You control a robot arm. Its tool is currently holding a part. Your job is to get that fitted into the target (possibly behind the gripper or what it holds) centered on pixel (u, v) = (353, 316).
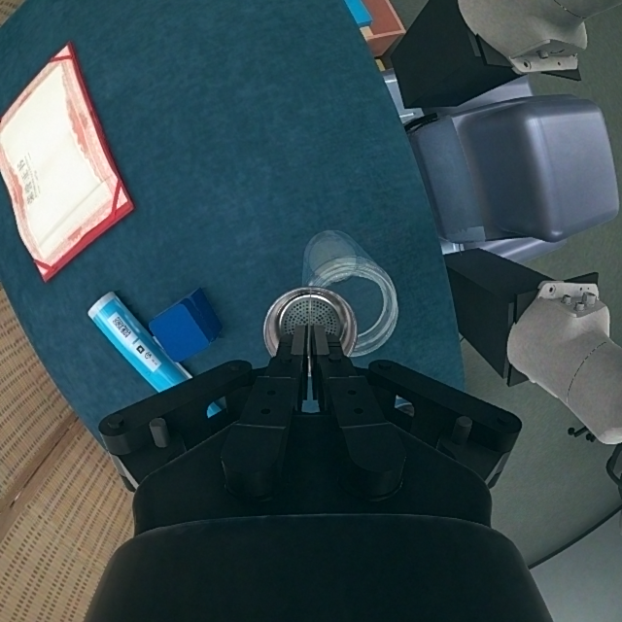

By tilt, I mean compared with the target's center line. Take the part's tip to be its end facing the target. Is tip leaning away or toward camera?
away

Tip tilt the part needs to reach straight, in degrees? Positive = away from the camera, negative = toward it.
-8.3°

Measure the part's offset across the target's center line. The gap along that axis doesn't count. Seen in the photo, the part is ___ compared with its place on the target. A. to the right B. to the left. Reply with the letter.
B

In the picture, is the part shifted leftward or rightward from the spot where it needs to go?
It's shifted leftward.

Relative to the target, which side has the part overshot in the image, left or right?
Left
